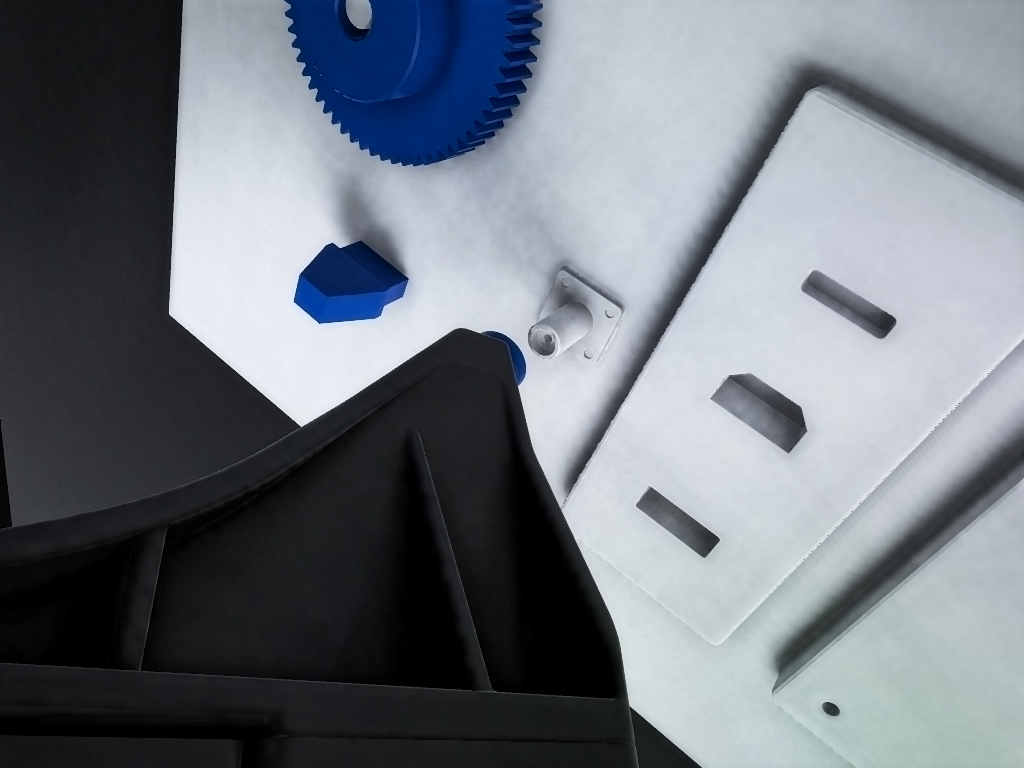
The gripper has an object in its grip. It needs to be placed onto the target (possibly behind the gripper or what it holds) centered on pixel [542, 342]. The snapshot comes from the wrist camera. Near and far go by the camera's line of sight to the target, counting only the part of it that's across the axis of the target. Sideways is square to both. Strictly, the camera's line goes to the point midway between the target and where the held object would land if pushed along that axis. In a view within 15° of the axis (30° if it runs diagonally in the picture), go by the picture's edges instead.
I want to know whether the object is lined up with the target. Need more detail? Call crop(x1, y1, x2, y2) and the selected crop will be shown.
crop(450, 300, 620, 470)
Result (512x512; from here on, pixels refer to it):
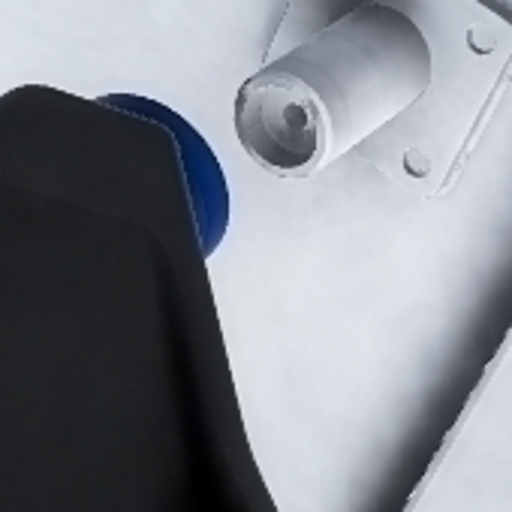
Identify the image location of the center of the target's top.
(279,127)
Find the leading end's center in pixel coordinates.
(146,180)
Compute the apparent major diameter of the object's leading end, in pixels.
197
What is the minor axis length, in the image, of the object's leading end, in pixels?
145
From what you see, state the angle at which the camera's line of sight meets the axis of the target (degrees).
39
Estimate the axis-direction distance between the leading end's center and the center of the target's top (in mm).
5.0
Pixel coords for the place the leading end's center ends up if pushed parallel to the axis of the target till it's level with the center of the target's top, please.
(184,154)
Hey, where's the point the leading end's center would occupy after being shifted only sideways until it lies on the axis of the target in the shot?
(241,153)
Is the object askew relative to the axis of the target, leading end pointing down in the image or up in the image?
up
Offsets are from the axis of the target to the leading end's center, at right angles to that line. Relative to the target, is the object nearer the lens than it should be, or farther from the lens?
Farther
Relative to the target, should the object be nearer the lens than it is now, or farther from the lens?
Nearer
